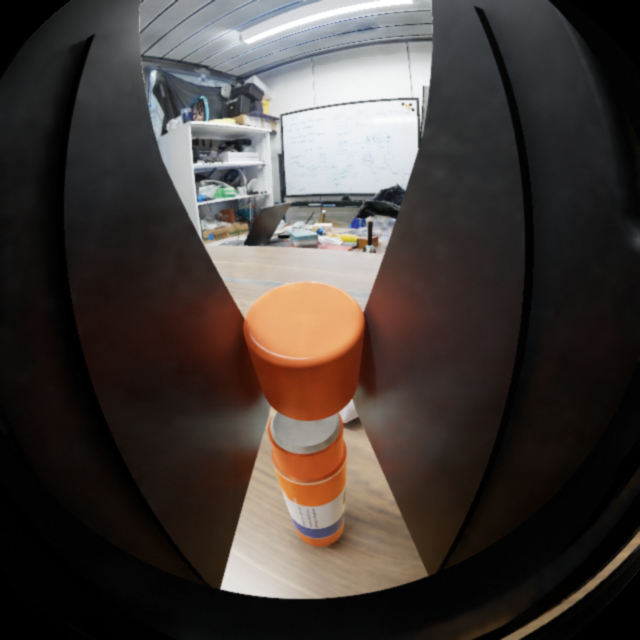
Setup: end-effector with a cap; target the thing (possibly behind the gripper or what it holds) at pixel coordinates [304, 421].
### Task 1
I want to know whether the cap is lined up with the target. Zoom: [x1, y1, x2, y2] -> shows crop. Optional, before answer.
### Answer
[190, 230, 420, 460]
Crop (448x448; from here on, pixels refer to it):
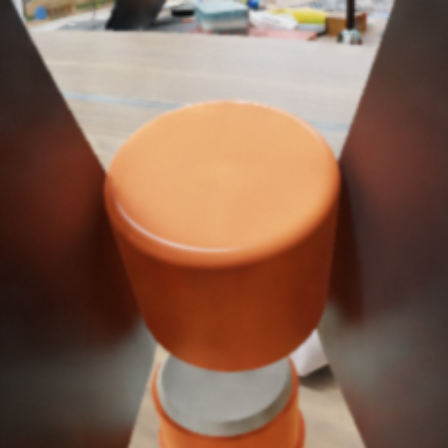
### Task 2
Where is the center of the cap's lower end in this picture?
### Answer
(232, 287)
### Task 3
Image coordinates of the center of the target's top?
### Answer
(223, 372)
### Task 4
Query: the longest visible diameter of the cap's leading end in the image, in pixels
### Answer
188 px
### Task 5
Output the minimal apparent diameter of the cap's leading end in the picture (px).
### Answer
154 px
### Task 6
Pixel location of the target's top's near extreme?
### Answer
(229, 426)
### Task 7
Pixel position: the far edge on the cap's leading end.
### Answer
(224, 218)
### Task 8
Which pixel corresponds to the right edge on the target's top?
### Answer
(292, 364)
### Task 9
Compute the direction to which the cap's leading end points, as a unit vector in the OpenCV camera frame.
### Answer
[0.03, 0.72, 0.69]
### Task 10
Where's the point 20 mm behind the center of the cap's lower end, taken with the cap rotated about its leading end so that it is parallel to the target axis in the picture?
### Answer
(221, 163)
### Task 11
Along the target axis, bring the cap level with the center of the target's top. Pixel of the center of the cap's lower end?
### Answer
(240, 370)
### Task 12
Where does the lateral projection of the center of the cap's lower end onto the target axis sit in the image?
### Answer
(213, 290)
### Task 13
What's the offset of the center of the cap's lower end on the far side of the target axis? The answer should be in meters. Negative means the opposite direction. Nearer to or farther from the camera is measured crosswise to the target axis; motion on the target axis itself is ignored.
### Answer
0.000
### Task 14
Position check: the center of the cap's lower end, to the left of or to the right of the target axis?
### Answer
Right
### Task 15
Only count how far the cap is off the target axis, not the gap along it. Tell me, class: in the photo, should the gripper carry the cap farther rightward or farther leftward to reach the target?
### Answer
It should carry it farther leftward.
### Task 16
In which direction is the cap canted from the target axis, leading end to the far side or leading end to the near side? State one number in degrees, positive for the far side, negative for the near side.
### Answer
16.3
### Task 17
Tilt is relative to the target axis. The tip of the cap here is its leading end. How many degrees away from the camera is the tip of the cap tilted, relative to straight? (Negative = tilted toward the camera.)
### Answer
16.3°
